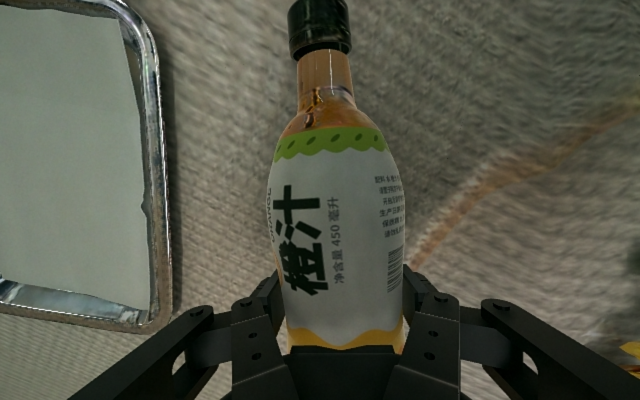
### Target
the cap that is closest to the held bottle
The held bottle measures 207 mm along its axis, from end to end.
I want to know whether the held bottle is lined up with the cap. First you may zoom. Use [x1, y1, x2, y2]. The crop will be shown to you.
[210, 0, 480, 270]
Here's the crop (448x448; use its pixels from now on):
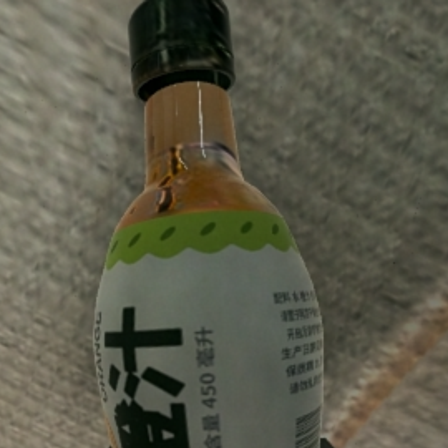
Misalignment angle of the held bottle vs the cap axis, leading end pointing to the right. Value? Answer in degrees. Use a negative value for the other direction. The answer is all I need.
0
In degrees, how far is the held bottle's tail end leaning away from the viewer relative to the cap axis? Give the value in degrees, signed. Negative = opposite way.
-12
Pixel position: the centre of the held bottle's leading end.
(187, 107)
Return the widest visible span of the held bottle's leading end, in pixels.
86 px
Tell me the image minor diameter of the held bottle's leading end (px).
46 px
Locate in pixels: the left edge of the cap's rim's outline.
(138, 95)
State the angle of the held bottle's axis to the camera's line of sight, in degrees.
63 deg
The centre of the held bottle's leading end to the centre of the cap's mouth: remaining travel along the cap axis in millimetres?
5.6 mm
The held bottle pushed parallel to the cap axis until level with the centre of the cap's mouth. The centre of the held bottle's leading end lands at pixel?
(185, 87)
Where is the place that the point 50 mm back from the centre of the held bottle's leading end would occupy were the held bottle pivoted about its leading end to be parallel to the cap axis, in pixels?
(201, 271)
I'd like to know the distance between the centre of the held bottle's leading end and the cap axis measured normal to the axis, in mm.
1.9 mm
